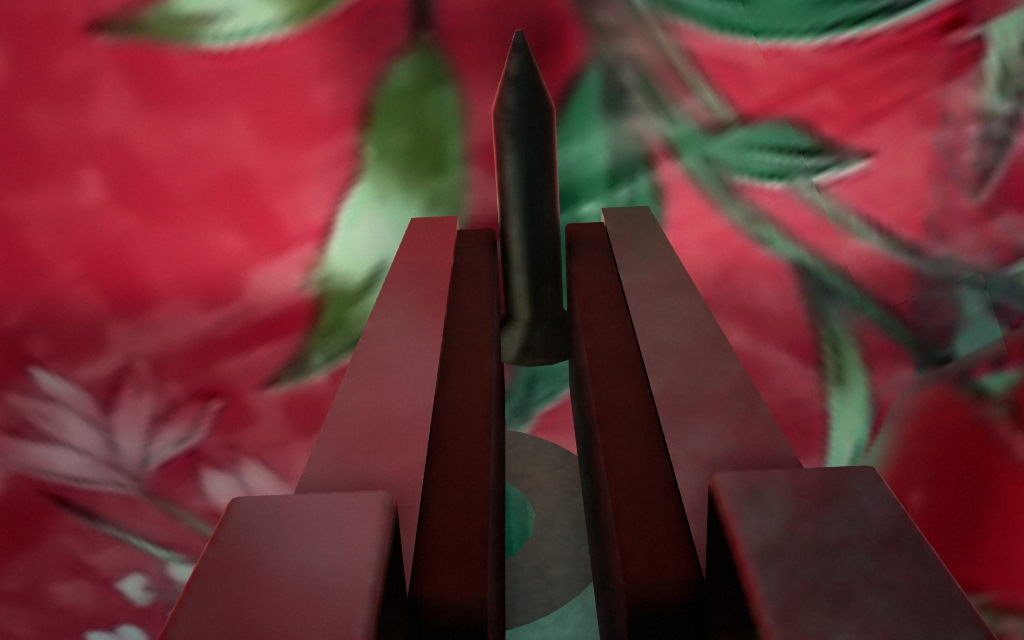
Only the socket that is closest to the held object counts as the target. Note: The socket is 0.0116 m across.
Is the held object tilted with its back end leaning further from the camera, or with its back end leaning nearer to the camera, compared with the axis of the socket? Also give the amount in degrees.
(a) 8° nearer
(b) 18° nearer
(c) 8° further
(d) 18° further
c
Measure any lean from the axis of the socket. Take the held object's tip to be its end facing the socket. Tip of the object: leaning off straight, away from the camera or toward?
Toward
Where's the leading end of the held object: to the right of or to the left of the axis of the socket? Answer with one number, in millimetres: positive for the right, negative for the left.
6.5
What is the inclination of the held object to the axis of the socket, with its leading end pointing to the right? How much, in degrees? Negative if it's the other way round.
0
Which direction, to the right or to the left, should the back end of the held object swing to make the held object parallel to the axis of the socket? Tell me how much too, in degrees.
0°
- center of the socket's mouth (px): (470, 520)
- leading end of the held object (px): (535, 342)
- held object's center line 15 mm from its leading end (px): (525, 158)
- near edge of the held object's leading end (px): (539, 366)
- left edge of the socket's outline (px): (405, 525)
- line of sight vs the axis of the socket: 46°
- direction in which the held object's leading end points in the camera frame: [0.06, 0.90, 0.42]
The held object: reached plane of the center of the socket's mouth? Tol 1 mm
no
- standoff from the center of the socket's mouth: 18.8 mm
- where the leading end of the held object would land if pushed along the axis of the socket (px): (543, 516)
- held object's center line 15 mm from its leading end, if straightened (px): (528, 169)
